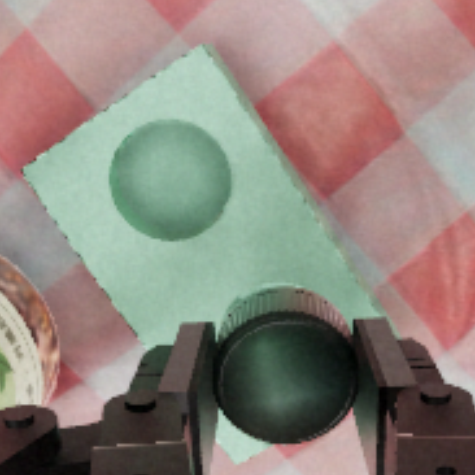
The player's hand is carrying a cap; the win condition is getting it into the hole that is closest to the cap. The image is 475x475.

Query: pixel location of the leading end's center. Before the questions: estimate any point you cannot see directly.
(284, 350)
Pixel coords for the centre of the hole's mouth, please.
(278, 338)
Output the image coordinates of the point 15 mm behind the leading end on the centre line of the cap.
(286, 378)
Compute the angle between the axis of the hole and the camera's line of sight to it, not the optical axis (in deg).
22.5°
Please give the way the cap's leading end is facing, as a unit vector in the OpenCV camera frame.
[-0.01, -0.19, 0.98]
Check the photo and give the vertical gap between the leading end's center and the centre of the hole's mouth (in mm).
29.8 mm
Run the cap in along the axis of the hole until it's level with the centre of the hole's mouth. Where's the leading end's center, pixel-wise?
(283, 304)
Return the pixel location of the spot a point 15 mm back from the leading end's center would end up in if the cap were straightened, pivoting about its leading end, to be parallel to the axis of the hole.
(285, 380)
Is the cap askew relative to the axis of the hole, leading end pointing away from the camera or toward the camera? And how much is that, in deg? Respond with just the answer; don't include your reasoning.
away, 1.4°
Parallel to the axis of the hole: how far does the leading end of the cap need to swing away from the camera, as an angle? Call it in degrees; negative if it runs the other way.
-1.4
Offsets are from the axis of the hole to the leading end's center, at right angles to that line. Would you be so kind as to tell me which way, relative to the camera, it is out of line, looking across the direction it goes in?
Toward the camera
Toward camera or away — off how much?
9.4 mm toward the camera.
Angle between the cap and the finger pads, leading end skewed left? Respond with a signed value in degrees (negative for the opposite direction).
-0.1
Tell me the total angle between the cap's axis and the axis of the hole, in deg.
1.5°
